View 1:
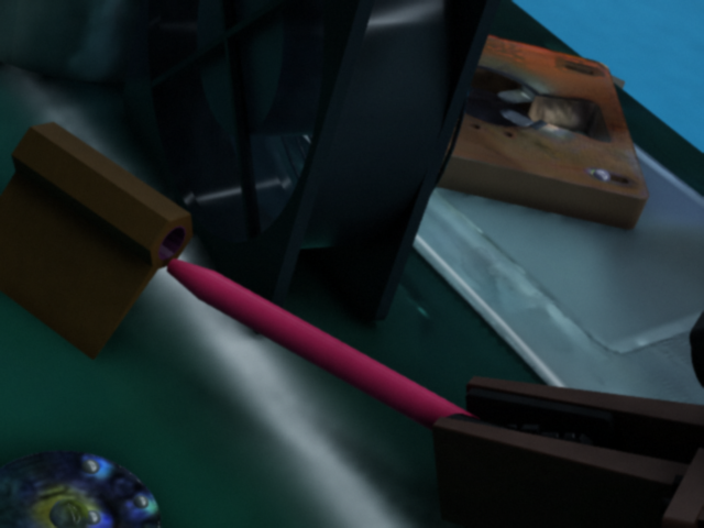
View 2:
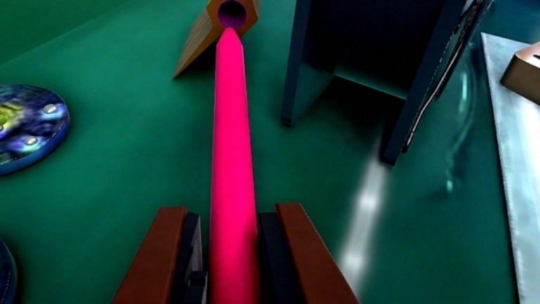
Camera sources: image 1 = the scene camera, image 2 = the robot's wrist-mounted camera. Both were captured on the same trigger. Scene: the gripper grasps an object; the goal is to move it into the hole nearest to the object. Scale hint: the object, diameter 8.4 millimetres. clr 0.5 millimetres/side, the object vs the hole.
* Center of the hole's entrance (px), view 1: (172, 243)
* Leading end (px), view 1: (171, 265)
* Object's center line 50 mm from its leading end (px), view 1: (334, 357)
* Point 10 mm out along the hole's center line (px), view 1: (201, 263)
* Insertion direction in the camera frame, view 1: [-0.78, -0.51, 0.35]
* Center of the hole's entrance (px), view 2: (232, 14)
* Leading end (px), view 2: (229, 33)
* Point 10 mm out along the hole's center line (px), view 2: (229, 27)
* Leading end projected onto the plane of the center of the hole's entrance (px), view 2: (229, 30)
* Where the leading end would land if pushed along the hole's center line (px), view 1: (166, 261)
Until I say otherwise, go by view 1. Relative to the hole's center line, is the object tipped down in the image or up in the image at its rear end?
Up
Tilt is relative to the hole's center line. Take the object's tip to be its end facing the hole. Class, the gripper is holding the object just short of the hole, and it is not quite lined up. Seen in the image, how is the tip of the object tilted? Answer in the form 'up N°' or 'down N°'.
down 5°
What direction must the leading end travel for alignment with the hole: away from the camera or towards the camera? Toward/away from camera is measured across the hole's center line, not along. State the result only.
Towards
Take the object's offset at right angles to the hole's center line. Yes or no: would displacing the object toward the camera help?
Yes
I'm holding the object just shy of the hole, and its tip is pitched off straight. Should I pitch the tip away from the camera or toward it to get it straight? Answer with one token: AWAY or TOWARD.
AWAY
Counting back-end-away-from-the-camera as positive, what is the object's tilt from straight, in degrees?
3 degrees
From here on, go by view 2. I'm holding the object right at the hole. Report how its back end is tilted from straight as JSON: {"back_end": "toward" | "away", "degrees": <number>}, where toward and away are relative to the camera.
{"back_end": "toward", "degrees": 3}
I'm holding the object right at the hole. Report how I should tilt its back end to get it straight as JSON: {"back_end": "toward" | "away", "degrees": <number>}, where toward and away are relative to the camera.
{"back_end": "away", "degrees": 3}
